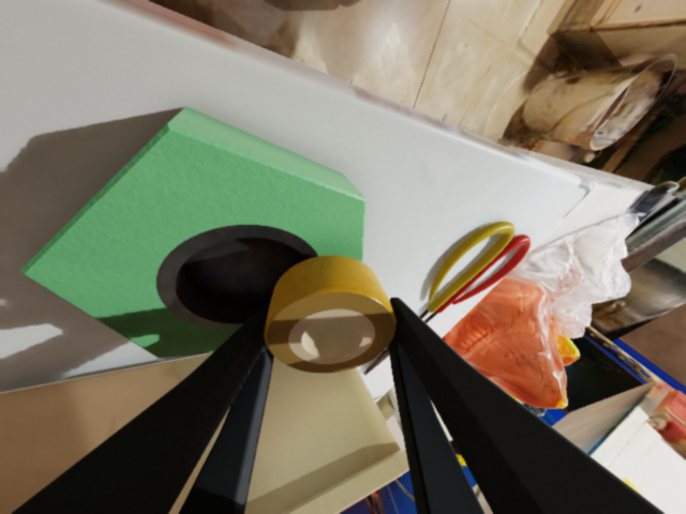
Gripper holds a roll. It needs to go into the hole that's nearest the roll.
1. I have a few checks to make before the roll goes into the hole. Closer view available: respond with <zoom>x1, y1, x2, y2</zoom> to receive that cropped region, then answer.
<zoom>100, 50, 490, 440</zoom>
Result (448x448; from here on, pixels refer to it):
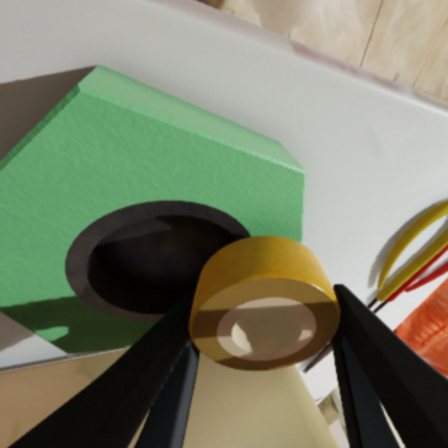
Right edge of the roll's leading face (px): (324, 279)
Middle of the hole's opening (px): (174, 272)
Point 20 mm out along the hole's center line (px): (178, 328)
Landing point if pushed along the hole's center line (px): (256, 267)

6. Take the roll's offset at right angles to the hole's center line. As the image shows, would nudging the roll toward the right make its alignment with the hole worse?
Yes
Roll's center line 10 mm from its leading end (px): (265, 308)

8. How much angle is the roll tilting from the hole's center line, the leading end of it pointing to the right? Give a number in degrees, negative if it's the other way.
+13.5
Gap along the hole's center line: 0.87 cm
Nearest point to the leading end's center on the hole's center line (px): (176, 294)

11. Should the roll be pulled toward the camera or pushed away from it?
pulled

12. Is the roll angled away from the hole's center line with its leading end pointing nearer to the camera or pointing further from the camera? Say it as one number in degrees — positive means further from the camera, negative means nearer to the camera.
+9.7

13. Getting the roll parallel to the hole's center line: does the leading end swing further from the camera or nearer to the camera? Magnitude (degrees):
Nearer, 9.7 degrees
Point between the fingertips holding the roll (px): (266, 300)
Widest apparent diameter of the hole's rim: 158 px
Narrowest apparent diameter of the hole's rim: 98 px
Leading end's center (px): (263, 285)
